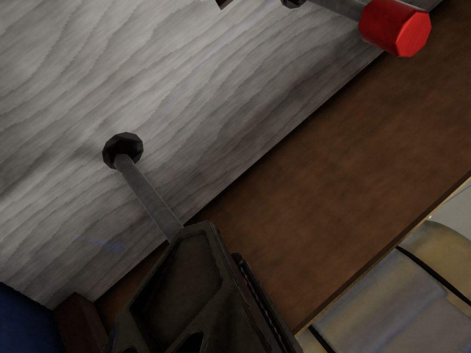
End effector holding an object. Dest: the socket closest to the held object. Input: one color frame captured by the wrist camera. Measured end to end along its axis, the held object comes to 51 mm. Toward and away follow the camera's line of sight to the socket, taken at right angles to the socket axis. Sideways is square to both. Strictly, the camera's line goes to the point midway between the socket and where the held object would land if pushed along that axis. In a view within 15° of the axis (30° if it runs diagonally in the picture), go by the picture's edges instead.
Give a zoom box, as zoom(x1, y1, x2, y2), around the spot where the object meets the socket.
zoom(70, 110, 180, 220)
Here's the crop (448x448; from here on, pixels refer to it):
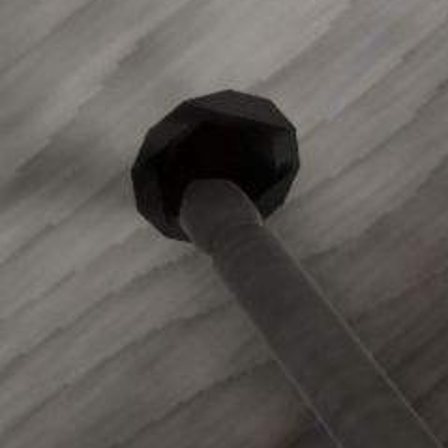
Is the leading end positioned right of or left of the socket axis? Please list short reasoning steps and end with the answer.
Leading end at (197, 189), socket at (217, 168)
Gap along the axis ≈ 1.0 mm
Pushed straight in, it lands at (191, 181)
Its miss has a component of 28.2 px left
Scale that way ≈ 17.33 px/mm
Offset = 28.2 / 17.33 = 1.6 mm
Answer: Left
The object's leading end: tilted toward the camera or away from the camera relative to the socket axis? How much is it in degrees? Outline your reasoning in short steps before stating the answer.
Leading end at (197, 189)
20 mm back along its center line: (331, 369)
If it were straight, that would be at (327, 373)
The difference has a component of 0.8 px toward the camera
At about 14.84 px/mm, that's 0.8 / 14.84 = 0.1 mm
Its back end leans asin(0.1 / 20) = 0° that way
Answer: 0°
